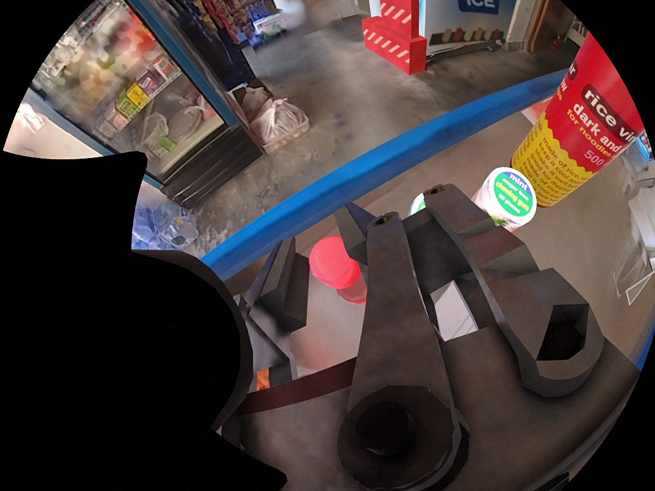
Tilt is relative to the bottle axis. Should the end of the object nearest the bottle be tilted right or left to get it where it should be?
left

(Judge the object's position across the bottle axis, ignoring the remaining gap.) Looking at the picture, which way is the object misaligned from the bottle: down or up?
Up

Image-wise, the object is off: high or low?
High

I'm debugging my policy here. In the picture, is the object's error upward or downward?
Upward

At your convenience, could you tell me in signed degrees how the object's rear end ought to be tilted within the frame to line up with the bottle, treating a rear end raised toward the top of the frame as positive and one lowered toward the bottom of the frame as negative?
-9°

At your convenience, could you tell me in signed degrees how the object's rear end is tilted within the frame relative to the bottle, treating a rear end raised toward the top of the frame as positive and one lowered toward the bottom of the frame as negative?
+9°

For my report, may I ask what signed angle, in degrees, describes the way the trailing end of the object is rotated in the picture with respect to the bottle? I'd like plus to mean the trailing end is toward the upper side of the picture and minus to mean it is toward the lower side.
+9°

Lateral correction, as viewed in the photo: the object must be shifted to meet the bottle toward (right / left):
Right

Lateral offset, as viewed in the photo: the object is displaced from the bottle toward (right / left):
Left
